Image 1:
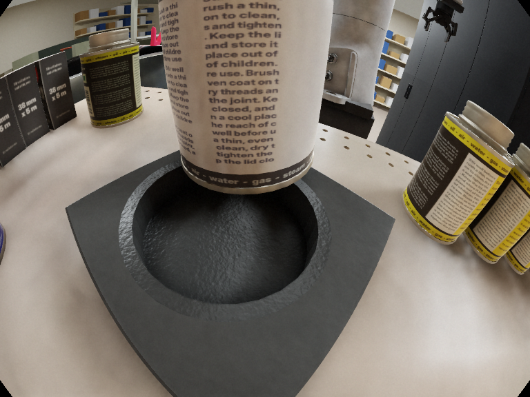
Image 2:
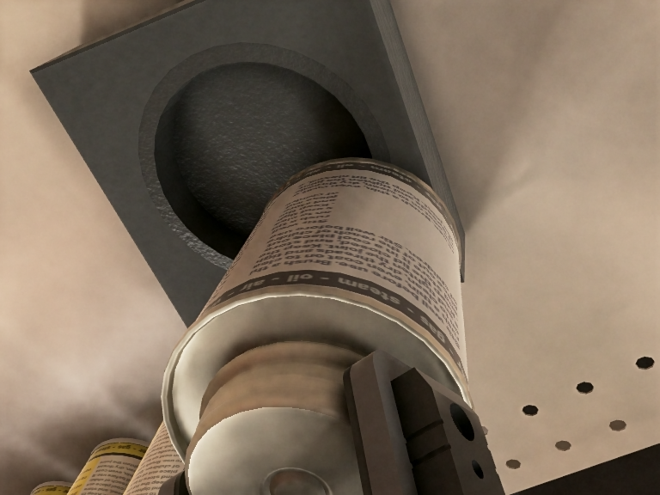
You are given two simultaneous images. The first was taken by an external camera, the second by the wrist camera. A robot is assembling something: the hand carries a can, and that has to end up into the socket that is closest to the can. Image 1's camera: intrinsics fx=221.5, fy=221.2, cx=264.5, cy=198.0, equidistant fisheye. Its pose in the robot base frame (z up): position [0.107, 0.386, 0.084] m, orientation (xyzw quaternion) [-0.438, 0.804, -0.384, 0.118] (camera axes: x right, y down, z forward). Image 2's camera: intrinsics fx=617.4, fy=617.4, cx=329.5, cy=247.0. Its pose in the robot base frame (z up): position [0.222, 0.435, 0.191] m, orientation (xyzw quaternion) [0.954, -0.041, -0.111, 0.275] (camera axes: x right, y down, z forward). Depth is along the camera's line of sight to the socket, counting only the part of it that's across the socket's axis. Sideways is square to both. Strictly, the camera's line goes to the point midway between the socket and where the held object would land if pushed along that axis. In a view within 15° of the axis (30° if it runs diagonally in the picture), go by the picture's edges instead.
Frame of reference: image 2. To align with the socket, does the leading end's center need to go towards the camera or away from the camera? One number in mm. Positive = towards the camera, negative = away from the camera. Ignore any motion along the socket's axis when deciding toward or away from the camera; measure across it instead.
+9.8
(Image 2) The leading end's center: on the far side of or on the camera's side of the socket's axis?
Far side
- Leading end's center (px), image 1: (247, 149)
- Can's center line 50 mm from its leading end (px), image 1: (245, 46)
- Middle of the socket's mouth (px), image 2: (262, 175)
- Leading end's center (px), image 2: (356, 255)
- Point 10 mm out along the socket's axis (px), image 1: (226, 191)
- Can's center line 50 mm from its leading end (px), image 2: (334, 345)
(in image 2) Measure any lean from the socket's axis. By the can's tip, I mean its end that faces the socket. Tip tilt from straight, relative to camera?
7° away from the camera.
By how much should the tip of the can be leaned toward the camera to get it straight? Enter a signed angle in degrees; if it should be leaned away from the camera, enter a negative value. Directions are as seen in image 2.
7°
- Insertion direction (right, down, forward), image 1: [-0.15, 0.72, 0.68]
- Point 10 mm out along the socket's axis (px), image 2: (252, 190)
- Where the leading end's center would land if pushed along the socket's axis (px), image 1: (246, 157)
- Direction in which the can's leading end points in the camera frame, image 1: [-0.03, 0.71, 0.70]
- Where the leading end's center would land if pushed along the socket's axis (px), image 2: (358, 247)
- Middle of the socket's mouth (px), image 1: (225, 211)
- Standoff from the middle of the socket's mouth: 4.7 mm
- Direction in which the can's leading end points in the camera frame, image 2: [0.15, -0.44, 0.89]
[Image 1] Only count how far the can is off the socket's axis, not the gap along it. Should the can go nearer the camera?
Yes
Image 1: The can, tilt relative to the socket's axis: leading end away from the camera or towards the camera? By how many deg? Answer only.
Away, 1 deg
